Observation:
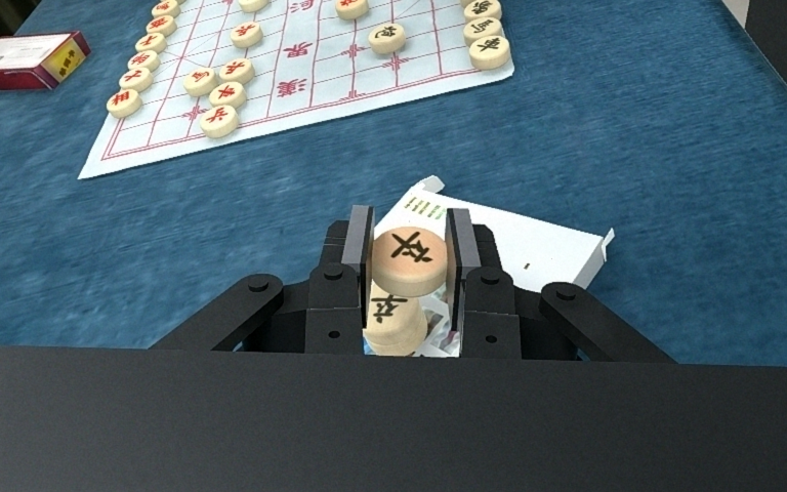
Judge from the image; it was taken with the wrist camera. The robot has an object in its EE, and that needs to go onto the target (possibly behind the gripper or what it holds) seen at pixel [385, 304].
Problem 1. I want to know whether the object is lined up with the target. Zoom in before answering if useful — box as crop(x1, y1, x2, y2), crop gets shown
crop(310, 170, 590, 450)
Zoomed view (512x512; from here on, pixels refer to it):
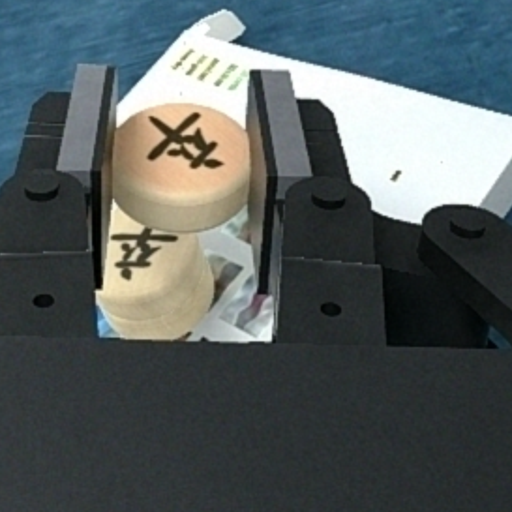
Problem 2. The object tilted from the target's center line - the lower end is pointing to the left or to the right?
left
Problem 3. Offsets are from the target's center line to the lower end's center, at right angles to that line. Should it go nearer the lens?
No
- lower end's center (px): (179, 186)
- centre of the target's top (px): (136, 246)
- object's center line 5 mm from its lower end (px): (180, 165)
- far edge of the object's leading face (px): (158, 140)
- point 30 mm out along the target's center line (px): (95, 155)
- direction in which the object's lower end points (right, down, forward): [-0.01, 0.75, 0.66]
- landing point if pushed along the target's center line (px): (217, 285)
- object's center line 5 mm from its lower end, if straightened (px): (173, 168)
